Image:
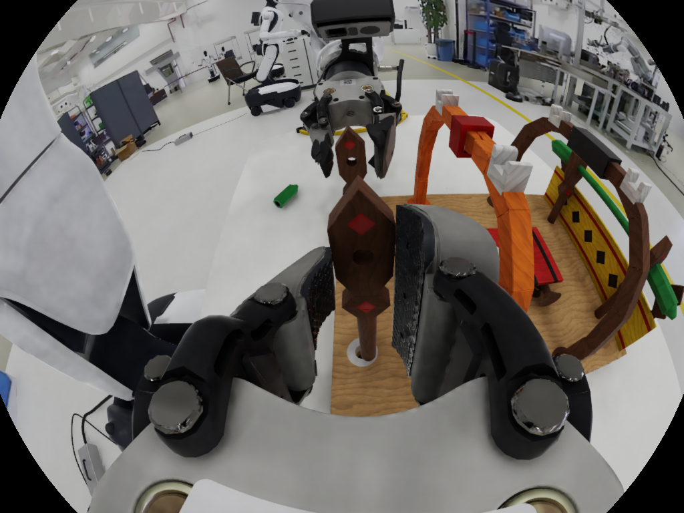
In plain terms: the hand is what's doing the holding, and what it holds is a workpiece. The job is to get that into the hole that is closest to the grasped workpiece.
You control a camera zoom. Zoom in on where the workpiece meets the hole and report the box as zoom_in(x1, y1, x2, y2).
zoom_in(310, 310, 410, 410)
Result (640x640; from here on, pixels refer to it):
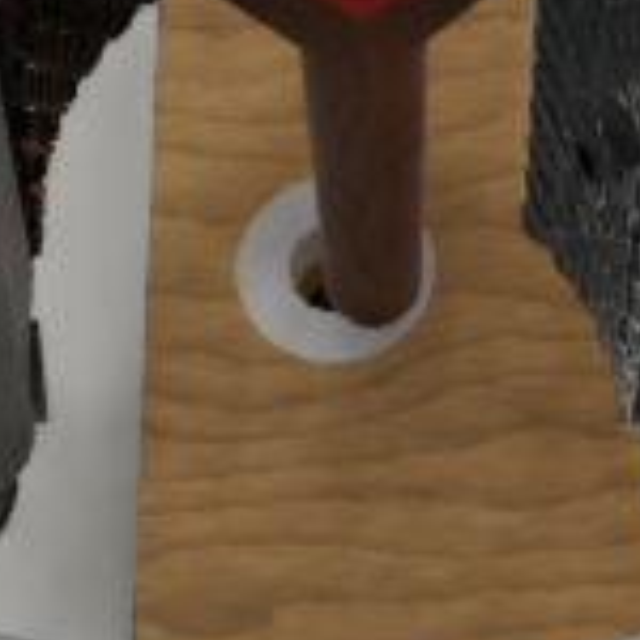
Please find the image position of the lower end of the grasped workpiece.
x=373, y=294
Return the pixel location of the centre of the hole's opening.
x=335, y=267
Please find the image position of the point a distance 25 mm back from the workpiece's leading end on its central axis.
x=370, y=202
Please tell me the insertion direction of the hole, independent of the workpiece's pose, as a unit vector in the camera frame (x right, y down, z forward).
[0.13, 0.62, 0.77]
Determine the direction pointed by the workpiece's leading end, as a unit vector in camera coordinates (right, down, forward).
[0.10, 0.71, 0.70]
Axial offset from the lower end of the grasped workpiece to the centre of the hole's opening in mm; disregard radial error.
7.2 mm
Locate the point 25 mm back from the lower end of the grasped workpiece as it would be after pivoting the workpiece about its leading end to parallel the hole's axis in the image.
x=365, y=227
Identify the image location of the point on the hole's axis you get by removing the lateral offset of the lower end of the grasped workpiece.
x=331, y=249
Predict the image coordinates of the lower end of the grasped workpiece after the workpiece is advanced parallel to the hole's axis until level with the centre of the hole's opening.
x=375, y=310
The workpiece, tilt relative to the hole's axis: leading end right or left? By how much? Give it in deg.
left, 2.1°
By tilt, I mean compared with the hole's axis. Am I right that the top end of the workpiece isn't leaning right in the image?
No
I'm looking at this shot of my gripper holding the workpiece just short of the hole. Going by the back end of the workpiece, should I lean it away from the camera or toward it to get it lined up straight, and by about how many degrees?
Toward the camera, 6.1°
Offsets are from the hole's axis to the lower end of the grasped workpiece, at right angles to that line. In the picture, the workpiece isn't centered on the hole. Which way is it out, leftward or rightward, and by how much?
Rightward, 4.0 mm
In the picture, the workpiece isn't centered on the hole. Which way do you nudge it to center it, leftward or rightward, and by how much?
Leftward, 4.0 mm
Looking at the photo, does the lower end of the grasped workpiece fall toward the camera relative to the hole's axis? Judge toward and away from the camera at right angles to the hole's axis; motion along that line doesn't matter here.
yes
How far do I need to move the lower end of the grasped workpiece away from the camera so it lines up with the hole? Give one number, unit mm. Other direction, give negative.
6.3
